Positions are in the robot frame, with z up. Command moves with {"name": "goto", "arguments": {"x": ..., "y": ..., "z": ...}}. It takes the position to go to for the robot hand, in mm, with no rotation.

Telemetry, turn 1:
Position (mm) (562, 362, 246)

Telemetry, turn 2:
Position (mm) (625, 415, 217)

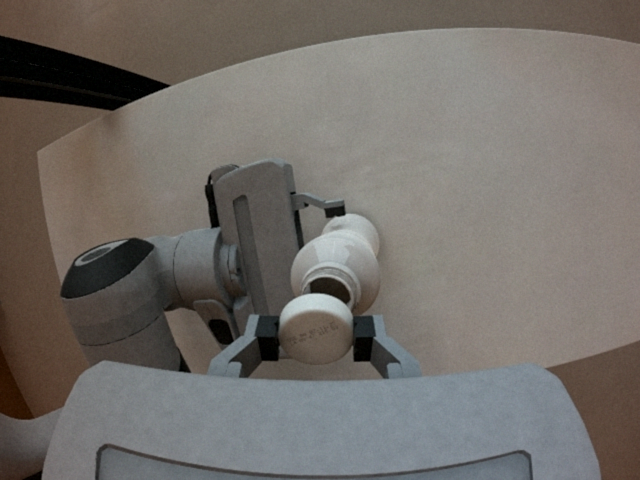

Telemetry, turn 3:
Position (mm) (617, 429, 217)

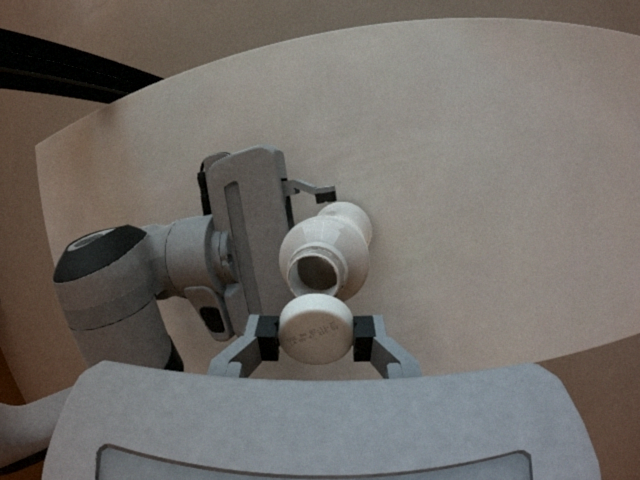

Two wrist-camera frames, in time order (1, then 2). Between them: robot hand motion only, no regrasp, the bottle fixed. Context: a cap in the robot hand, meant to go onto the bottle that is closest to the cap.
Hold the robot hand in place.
{"name": "goto", "arguments": {"x": 617, "y": 429, "z": 217}}
